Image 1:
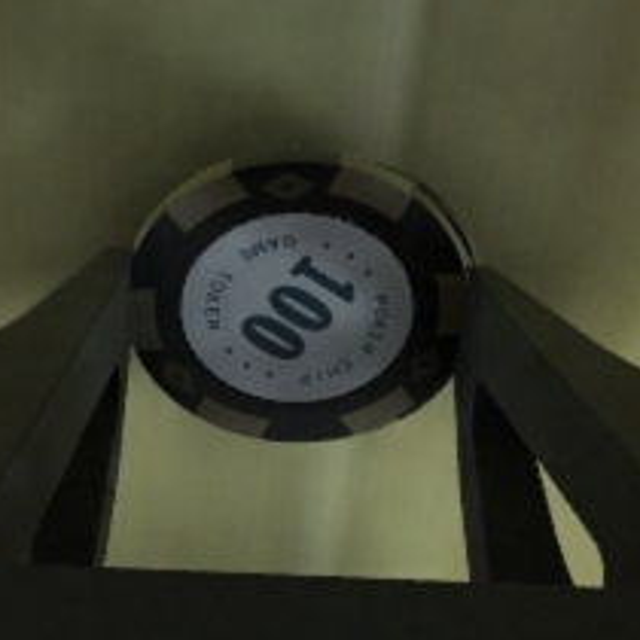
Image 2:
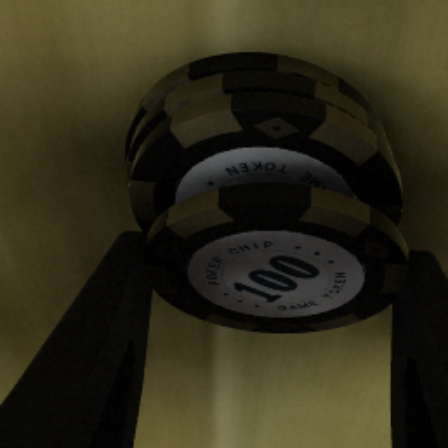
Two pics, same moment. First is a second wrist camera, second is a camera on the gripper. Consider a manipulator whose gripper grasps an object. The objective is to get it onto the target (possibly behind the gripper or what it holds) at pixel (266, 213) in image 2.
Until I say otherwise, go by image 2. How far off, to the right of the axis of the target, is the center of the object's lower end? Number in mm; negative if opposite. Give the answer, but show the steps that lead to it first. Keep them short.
Leading end at (276, 261), target at (266, 213)
Gap along the axis ≈ 2.9 mm
Pushed straight on, it lands at (277, 245)
Its miss has a component of 13.6 px right
Scale that way ≈ 6.54 px/mm
Offset = 13.6 / 6.54 = 2.1 mm
Final answer: 2.1
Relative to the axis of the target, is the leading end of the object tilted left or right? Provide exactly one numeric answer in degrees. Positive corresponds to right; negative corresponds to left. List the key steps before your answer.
Leading end at (276, 261)
10 mm back along its center line: (274, 319)
If it were straight, that would be at (273, 316)
The difference has a component of 0.7 px right
At about 6.85 px/mm, that's 0.7 / 6.85 = 0.1 mm
Its rear end leans asin(0.1 / 10) = 1° that way, so its leading end points left
Final answer: -1
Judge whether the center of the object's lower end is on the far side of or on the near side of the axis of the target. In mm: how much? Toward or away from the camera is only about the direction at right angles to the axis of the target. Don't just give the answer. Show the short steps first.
Image 2: leading end at (276, 261), target at (266, 213)
Image 1: leading end at (296, 296), target at (309, 330)
Let g be the gap along the axis, d the offset away from image 2's camera, and s the offset to the right in image 2
s ≈ 2.1 mm
In image 2 it looks 7.3 mm out along the axis: 0.77 g + 0.64 d - 0.01 s = 7.3
In image 1 it looks -4.0 mm out along the axis: 0.67 g - 0.74 d - 0.06 s = -4.0
Solving: g = 2.9 mm, d = 7.9 mm
Final answer: Far side, 7.9 mm
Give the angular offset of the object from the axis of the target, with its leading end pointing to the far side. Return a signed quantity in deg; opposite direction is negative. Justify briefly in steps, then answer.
If it were straight, the object would be seen about 54° from end-on
It's seen about 59° from end-on
Its rear end leans 59 - 54 = 5° to the far side, so its leading end points to the near side
Final answer: -5
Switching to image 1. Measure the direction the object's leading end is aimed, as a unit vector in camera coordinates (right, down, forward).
[-0.01, -0.58, 0.81]
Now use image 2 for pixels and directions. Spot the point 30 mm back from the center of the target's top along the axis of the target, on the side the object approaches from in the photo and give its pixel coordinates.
(252, 405)
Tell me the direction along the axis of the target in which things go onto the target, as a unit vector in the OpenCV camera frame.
[0.03, -0.79, 0.62]
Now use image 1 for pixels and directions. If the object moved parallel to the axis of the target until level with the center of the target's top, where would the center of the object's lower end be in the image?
(296, 280)
